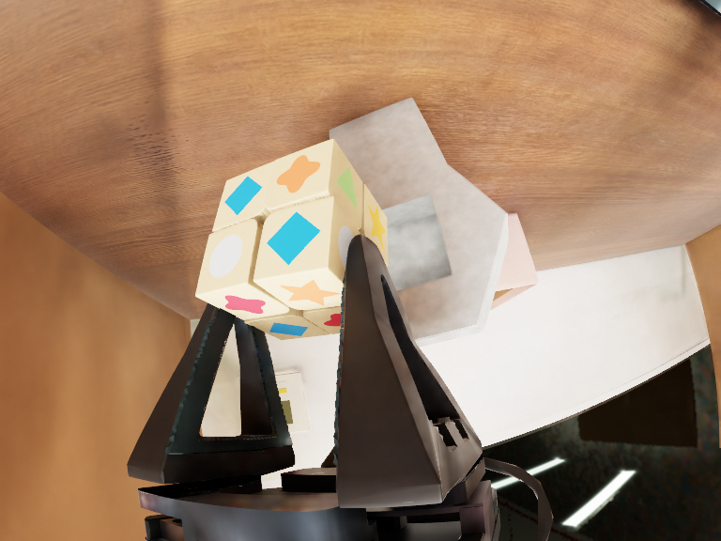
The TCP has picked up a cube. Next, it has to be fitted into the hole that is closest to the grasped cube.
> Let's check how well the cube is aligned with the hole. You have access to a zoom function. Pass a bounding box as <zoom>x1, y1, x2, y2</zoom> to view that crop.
<zoom>130, 130, 510, 510</zoom>
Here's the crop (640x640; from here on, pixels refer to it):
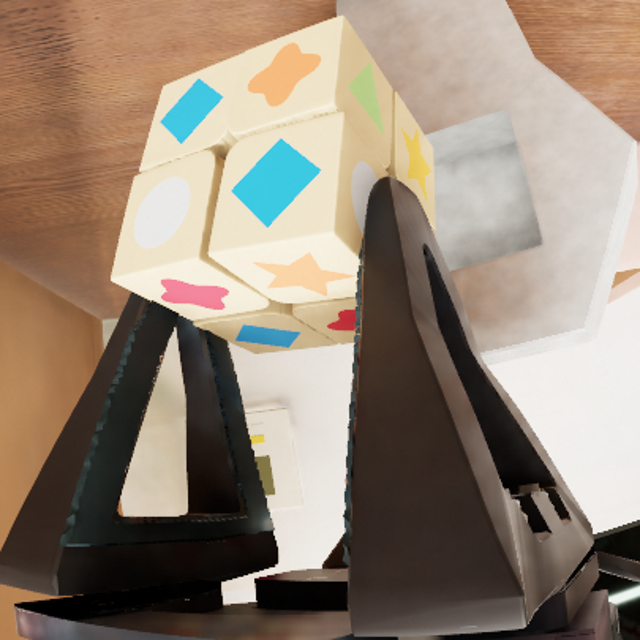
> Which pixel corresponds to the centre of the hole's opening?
[455, 194]
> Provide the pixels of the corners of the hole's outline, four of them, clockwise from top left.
[377, 151], [507, 107], [544, 245], [401, 284]
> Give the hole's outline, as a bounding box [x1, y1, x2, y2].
[377, 107, 544, 284]
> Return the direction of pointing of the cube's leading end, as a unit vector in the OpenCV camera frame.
[0.41, 0.43, 0.81]
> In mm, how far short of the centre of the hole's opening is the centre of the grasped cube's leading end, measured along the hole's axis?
65.3 mm
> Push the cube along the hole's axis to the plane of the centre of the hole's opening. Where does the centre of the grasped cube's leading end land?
[430, 289]
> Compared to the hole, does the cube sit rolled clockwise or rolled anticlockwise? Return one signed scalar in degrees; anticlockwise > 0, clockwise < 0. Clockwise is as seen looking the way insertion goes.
-5
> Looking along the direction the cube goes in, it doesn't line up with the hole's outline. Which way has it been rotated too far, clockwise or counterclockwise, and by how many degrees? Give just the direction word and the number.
clockwise 5
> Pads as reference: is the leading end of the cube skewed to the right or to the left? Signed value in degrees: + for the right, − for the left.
-1
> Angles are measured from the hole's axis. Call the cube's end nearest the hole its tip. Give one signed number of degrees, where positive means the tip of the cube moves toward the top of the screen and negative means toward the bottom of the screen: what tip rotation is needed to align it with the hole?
13
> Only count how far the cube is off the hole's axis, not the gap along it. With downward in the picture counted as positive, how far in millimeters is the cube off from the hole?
+33.0 mm
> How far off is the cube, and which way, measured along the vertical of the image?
33.0 mm toward the bottom
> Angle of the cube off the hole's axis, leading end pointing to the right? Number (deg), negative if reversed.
1
